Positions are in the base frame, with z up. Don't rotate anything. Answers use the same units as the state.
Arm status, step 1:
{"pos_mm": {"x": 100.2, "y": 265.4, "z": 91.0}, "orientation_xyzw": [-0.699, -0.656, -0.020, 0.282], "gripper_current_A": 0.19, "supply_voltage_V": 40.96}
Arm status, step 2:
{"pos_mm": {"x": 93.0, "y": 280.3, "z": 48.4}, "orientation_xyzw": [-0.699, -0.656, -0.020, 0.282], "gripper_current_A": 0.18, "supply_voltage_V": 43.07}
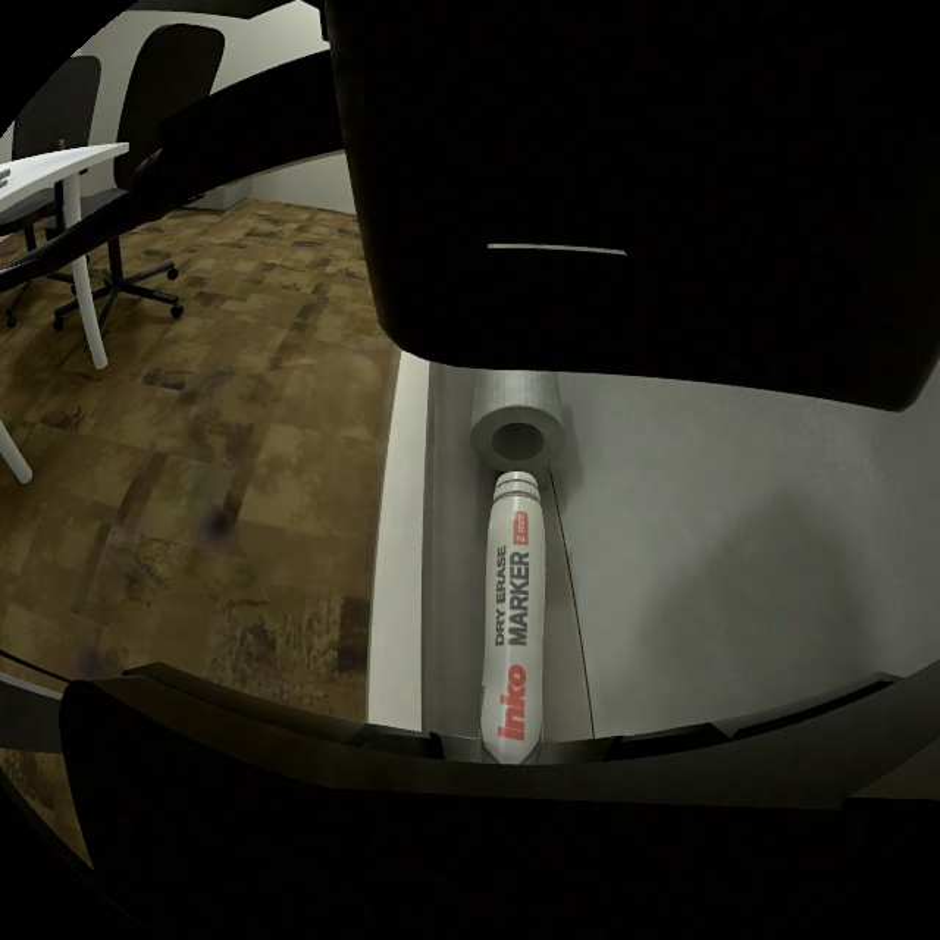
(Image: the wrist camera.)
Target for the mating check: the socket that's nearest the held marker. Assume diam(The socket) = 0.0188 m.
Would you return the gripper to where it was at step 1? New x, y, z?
{"x": 100.2, "y": 265.4, "z": 91.0}
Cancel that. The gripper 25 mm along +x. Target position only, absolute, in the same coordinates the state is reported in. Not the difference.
{"x": 118.0, "y": 280.3, "z": 48.4}
